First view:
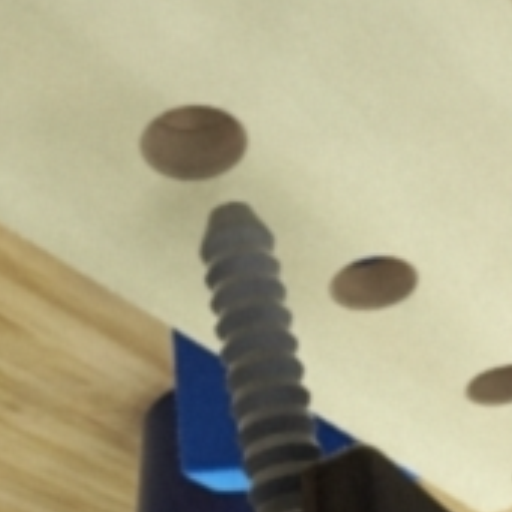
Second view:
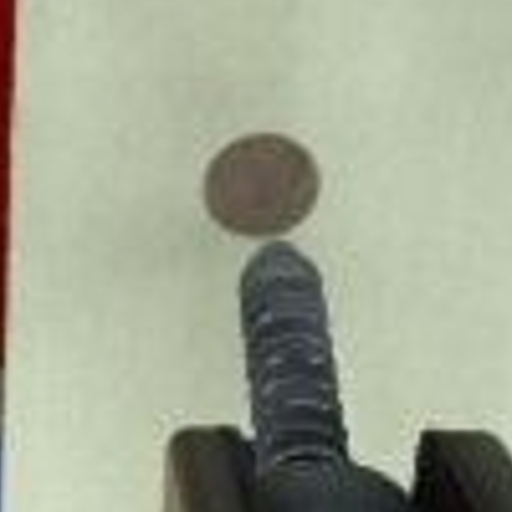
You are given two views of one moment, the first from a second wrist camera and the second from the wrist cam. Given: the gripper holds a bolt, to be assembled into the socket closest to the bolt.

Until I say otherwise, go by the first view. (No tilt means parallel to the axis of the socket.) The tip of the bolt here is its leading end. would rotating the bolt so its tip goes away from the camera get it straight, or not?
yes
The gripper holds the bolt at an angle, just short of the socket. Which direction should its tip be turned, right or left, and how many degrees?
Right, 5.2 degrees
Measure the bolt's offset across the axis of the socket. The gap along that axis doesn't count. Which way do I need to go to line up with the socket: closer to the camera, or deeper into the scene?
Closer to the camera.
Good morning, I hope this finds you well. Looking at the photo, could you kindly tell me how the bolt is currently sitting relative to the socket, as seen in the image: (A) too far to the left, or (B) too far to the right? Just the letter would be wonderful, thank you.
B
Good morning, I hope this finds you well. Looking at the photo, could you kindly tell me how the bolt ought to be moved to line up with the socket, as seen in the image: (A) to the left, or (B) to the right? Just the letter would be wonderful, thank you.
A
